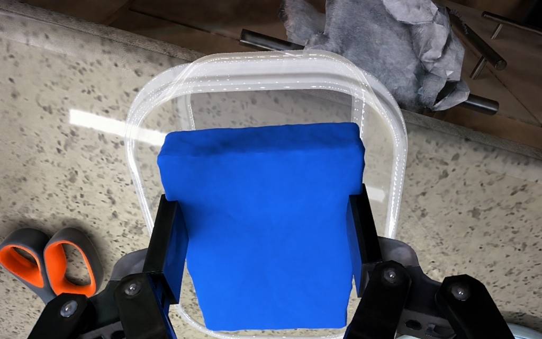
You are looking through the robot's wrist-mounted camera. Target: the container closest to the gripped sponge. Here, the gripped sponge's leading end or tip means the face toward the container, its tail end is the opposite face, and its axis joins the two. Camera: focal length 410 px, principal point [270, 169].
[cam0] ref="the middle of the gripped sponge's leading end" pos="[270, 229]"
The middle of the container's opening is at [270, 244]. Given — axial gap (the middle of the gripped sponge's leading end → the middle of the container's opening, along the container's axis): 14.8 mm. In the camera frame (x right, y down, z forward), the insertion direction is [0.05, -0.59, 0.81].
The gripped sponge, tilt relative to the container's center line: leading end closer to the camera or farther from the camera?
closer
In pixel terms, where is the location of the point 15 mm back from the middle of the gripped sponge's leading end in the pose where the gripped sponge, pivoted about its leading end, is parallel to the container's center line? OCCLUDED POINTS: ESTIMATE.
[268, 254]
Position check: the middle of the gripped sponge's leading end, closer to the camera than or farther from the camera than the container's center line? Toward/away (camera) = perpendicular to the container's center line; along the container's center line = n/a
closer
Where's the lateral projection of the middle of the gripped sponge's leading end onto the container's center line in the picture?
[268, 266]
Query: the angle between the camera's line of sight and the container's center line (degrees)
46°
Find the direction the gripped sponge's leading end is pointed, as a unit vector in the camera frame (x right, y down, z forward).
[0.03, -0.61, 0.79]
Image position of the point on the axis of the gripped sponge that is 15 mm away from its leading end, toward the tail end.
[269, 255]
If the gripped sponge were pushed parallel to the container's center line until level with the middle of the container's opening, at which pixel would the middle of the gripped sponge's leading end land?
[272, 208]
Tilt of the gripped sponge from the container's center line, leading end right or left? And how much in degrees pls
left, 1°
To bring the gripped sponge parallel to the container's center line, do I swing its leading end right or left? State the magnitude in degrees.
right, 1°
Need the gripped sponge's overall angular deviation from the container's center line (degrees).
2°
